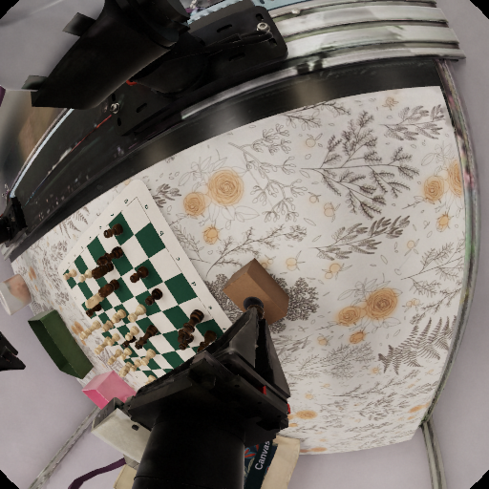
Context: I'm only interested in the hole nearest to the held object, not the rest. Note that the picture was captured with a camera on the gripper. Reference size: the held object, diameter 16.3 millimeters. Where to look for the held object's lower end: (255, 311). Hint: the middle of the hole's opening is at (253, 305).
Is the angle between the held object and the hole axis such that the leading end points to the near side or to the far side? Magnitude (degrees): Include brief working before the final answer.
Leading end at (255, 311)
10 mm back along its center line: (253, 318)
If it were straight, that would be at (253, 317)
The difference has a component of 0.3 px to the far side
At about 0.84 px/mm, that's 0.3 / 0.84 = 0.4 mm
Its tail end leans asin(0.4 / 10) = 2° that way, so its leading end points to the near side
Final answer: 2 degrees to the near side
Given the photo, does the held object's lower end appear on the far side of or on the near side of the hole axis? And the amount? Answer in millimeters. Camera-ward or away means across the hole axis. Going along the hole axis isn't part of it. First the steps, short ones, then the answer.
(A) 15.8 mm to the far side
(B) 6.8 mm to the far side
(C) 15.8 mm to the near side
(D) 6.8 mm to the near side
Leading end at (255, 311), hole at (253, 305)
Gap along the axis ≈ 16.6 mm
Pushed straight in, it lands at (259, 301)
Its miss has a component of 5.4 px to the near side
Scale that way ≈ 0.8 px/mm
Offset = 5.4 / 0.8 = 6.8 mm
Final answer: D
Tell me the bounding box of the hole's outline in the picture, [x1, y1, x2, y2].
[244, 298, 261, 312]
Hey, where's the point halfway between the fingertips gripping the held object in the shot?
(247, 322)
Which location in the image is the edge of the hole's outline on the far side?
(250, 311)
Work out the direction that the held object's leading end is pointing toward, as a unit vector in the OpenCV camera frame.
[0.21, -0.37, 0.90]
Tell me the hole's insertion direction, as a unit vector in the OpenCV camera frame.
[0.25, -0.33, 0.91]
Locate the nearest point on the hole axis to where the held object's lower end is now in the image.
(249, 314)
